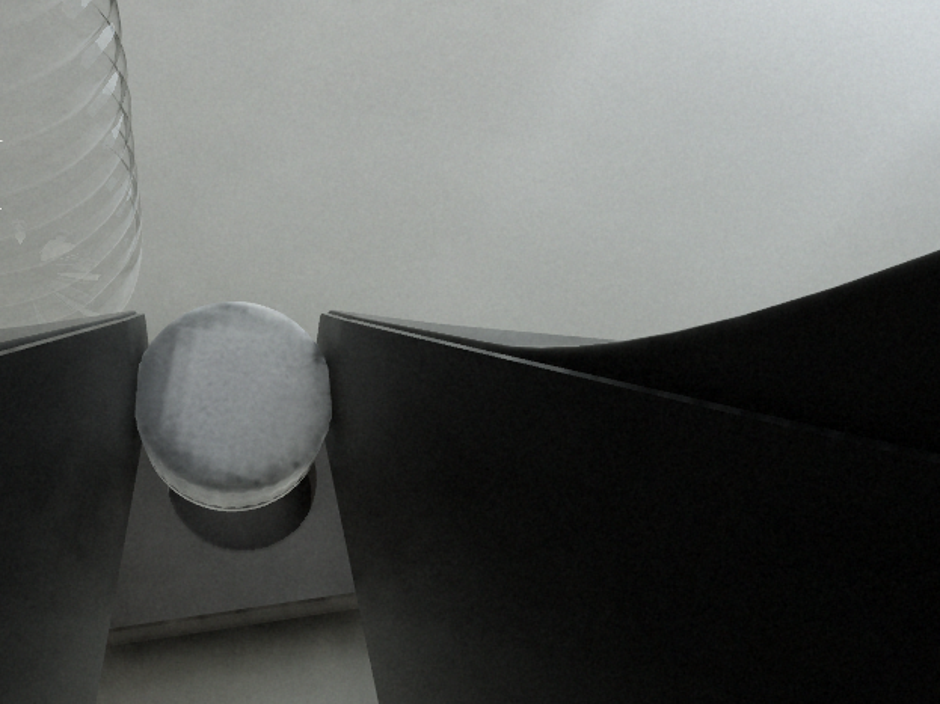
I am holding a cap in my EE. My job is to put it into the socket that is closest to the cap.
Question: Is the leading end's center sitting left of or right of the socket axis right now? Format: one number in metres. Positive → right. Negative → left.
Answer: -0.0024

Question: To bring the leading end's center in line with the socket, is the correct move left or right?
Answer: Right

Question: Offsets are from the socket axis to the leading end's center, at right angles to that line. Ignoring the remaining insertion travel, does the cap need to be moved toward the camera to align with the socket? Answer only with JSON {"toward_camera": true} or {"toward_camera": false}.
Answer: {"toward_camera": false}

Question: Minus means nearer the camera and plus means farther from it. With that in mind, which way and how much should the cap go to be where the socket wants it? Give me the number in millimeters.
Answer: +3.9 mm

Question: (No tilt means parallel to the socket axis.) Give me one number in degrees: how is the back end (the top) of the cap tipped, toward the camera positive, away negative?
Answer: +11°

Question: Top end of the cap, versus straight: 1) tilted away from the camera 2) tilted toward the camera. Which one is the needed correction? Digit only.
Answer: 1

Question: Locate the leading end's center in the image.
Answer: [233, 417]

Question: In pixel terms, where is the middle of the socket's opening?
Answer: [242, 474]

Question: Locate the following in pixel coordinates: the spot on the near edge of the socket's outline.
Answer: [236, 550]

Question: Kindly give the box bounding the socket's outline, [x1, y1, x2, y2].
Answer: [167, 407, 316, 550]

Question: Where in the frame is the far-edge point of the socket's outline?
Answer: [247, 407]

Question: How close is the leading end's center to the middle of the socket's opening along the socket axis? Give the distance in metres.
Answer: 0.0317 m

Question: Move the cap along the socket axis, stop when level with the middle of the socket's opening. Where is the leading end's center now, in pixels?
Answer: [228, 492]

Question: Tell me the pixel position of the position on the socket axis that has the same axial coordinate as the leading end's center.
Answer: [250, 397]
